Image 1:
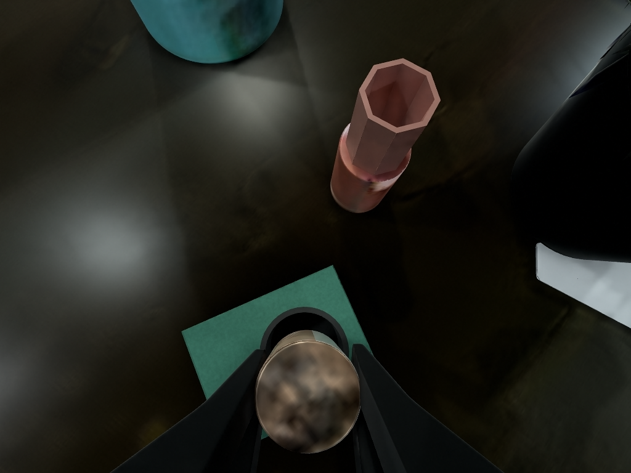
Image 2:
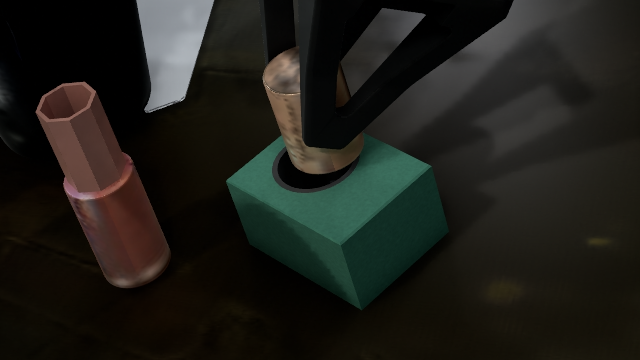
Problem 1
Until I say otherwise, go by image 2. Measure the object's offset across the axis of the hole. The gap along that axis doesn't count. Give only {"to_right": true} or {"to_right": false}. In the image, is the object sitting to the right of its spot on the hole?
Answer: {"to_right": true}

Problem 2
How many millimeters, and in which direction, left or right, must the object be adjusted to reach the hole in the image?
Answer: 5.1 mm, left

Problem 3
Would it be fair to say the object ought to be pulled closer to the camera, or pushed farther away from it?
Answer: pulled
